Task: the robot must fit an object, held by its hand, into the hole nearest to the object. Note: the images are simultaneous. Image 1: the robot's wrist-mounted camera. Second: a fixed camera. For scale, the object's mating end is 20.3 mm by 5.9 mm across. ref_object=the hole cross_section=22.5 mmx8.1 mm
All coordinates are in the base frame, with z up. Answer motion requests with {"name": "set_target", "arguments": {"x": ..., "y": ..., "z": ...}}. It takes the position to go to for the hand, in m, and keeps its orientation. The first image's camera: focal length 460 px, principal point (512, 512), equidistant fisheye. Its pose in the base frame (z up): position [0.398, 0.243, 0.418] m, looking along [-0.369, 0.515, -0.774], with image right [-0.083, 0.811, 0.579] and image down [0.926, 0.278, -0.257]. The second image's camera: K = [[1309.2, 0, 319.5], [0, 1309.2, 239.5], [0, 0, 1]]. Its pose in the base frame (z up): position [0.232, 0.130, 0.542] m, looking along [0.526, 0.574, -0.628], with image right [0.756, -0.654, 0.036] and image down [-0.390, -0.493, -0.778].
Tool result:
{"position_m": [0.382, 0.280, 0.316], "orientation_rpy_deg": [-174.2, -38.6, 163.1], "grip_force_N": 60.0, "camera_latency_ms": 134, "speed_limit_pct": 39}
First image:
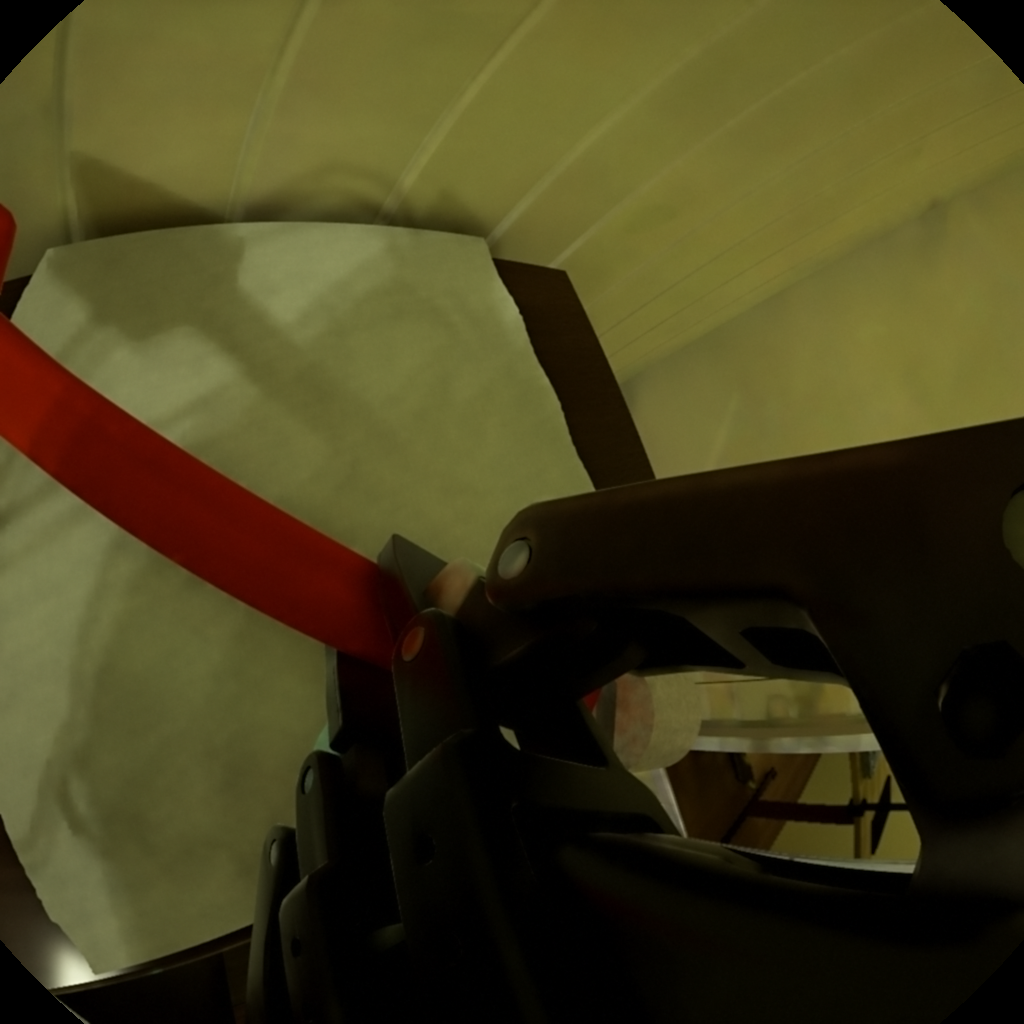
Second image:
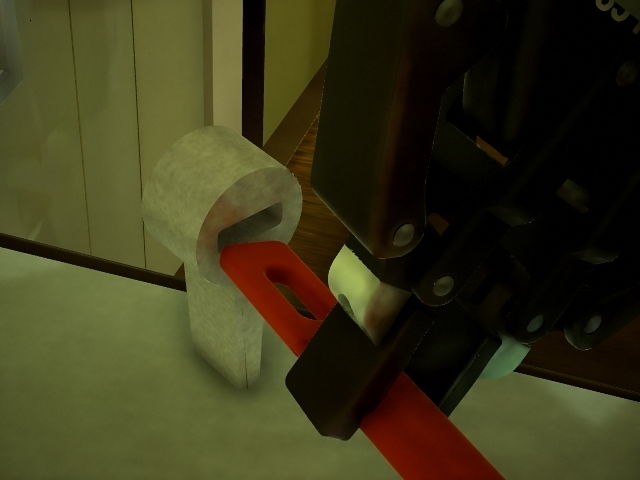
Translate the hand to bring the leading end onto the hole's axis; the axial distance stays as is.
{"name": "set_target", "arguments": {"x": 0.385, "y": 0.280, "z": 0.320}}
